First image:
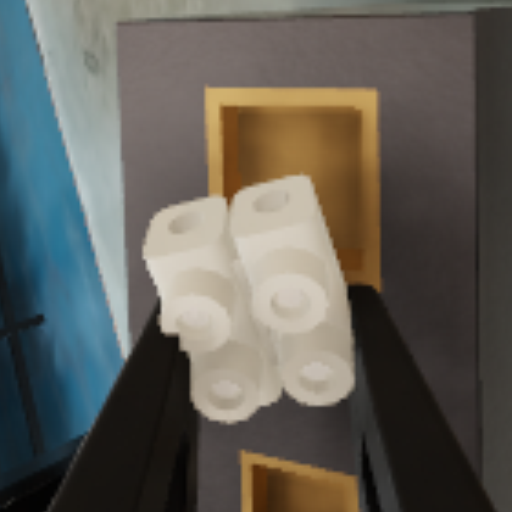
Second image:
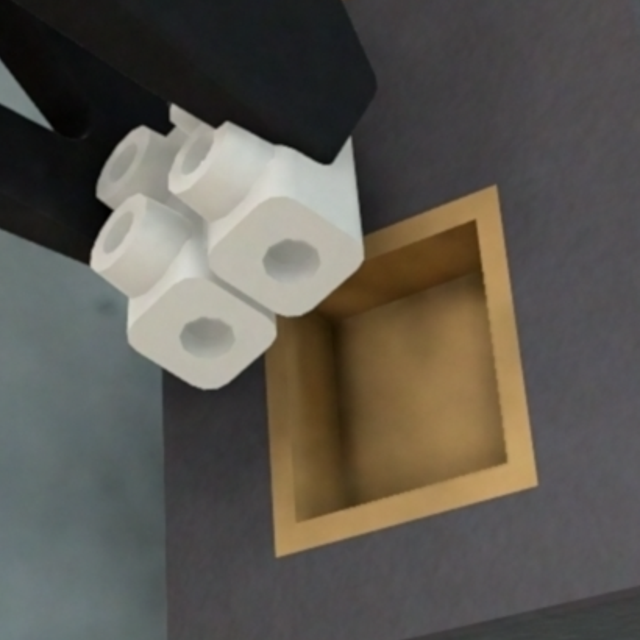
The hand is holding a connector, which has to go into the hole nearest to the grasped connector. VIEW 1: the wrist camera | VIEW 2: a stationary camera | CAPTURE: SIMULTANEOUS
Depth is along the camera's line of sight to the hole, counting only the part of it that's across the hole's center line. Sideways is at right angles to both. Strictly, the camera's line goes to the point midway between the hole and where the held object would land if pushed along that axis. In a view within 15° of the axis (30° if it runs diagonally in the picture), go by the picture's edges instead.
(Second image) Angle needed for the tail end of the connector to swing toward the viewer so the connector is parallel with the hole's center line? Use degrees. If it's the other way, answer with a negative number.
21
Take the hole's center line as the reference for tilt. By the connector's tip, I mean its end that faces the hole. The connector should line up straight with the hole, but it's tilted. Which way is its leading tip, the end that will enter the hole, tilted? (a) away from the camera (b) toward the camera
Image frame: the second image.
b
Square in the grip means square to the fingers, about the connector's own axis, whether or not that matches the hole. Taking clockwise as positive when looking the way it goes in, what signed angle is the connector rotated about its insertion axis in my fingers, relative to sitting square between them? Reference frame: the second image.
-15°
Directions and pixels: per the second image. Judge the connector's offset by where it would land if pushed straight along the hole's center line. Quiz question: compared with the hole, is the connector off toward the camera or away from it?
Away from it
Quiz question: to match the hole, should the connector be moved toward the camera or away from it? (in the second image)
Toward it
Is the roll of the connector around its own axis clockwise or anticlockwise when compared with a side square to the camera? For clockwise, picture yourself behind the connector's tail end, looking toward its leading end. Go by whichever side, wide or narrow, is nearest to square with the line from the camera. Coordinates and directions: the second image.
clockwise
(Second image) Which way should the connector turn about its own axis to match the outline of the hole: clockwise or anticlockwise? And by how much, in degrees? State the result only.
clockwise, 14°
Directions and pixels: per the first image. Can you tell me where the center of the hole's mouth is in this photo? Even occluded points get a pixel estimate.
[289, 185]
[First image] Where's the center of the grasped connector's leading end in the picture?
[258, 267]
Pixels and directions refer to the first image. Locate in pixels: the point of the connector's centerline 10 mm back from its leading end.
[257, 322]
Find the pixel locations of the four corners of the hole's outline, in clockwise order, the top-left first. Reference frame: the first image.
[220, 104], [360, 108], [363, 272], [225, 256]
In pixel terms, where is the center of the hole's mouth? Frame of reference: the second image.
[386, 371]
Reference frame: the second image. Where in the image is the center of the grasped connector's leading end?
[285, 241]
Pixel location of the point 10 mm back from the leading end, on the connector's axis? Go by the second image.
[198, 184]
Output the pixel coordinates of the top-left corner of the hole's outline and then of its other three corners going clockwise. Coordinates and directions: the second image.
[281, 292], [476, 218], [507, 462], [295, 523]
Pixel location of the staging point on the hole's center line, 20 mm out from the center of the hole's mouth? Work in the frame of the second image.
[259, 290]
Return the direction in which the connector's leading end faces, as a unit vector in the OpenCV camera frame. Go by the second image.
[0.81, 0.51, 0.29]
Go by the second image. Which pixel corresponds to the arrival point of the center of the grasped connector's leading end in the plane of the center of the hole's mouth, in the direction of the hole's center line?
[384, 308]
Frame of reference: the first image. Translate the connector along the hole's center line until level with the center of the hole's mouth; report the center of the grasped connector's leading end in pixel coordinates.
[287, 226]
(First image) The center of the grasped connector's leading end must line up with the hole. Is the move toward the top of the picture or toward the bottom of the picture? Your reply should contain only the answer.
up
